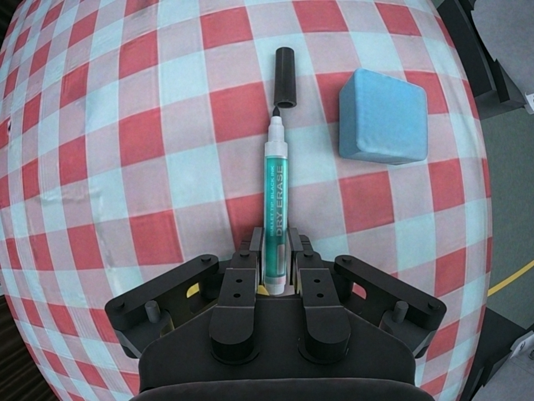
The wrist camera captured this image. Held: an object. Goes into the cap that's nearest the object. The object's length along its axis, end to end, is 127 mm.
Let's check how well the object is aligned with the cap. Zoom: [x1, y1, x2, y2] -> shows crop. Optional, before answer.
[230, 60, 330, 160]
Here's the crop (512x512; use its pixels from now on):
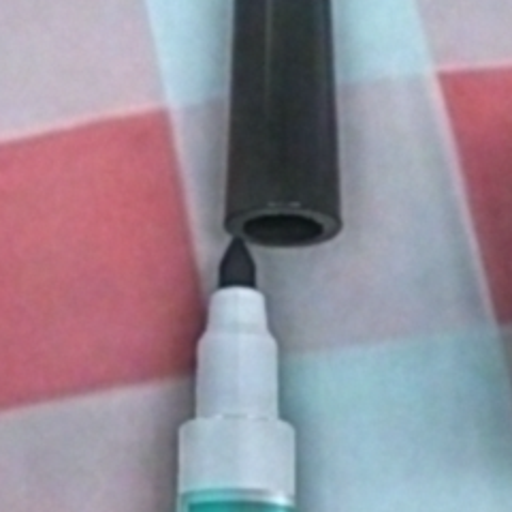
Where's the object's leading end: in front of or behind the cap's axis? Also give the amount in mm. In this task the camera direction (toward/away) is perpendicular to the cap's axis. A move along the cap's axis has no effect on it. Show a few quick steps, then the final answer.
Leading end at [237, 237], cap at [283, 228]
Gap along the axis ≈ 1.4 mm
Pushed straight in, it lands at [237, 228]
Its miss has a component of 0.2 px away from the viewer
Scale that way ≈ 2.57 px/mm
Offset = 0.2 / 2.57 = 0.1 mm
Answer: behind, 0.1 mm
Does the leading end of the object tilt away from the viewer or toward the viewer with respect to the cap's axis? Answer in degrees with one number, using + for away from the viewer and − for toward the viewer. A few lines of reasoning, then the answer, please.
If it were straight, the object would be seen about 70° from end-on
It's seen about 69° from end-on
Its rear end leans 70 - 69 = 1° toward the viewer, so its leading end points away from the viewer
Answer: 1
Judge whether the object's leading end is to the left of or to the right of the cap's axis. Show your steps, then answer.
Leading end at [237, 237], cap at [283, 228]
Gap along the axis ≈ 1.4 mm
Pushed straight in, it lands at [237, 228]
Its miss has a component of 45.6 px to the left
Scale that way ≈ 7.48 px/mm
Offset = 45.6 / 7.48 = 6.1 mm
Answer: left
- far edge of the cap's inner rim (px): [282, 242]
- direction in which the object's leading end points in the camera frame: [0.01, -1.00, -0.03]
